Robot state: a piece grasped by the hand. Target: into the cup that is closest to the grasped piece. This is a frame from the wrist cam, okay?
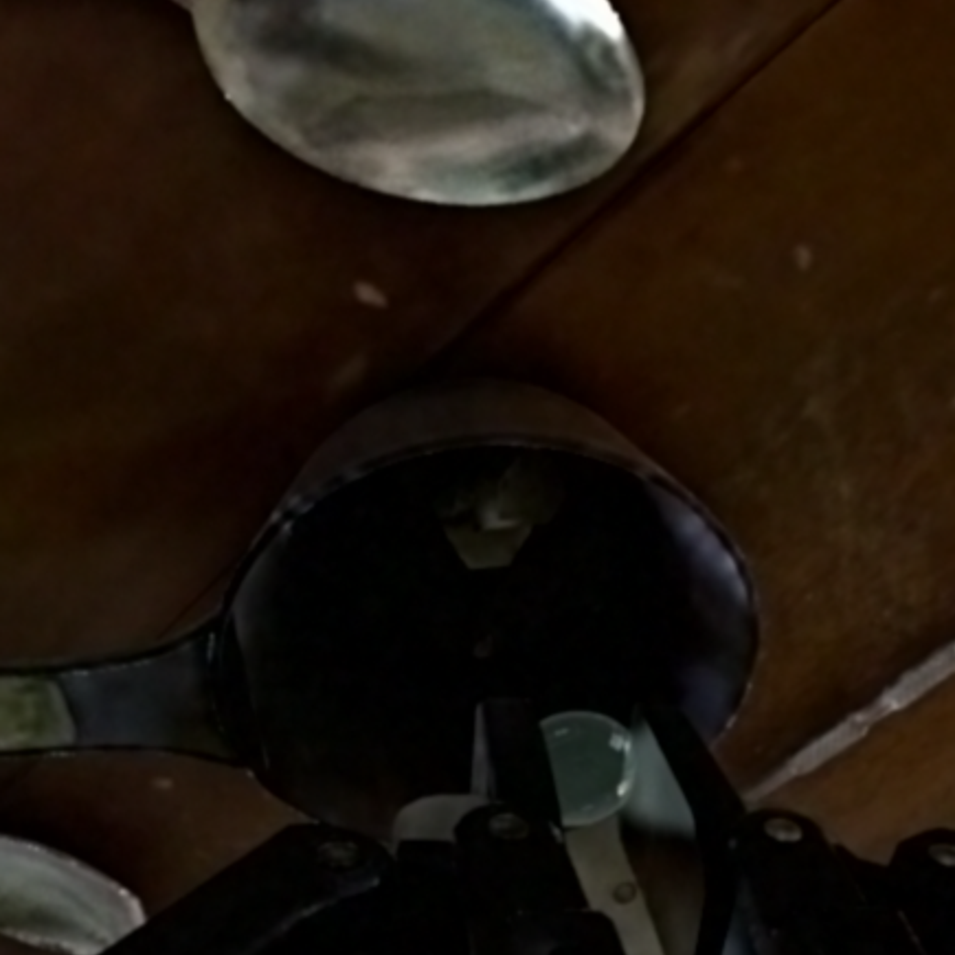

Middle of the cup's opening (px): (490, 676)
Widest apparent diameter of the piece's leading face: 124 px
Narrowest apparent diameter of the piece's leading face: 94 px
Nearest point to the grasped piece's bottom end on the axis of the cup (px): (501, 770)
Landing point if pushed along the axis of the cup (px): (555, 661)

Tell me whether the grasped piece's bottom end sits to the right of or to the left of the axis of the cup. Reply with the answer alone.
Right

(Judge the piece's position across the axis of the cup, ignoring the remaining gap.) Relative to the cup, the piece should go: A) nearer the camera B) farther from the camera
B

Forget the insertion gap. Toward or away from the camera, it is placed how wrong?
Too much toward the camera
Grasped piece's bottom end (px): (571, 754)
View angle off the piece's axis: 40 deg

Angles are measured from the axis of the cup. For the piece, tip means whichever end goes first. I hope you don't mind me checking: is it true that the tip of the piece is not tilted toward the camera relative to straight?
Yes

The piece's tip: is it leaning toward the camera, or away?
away
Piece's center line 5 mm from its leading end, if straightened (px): (576, 778)
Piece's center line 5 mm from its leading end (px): (575, 776)
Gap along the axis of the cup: 21.6 mm
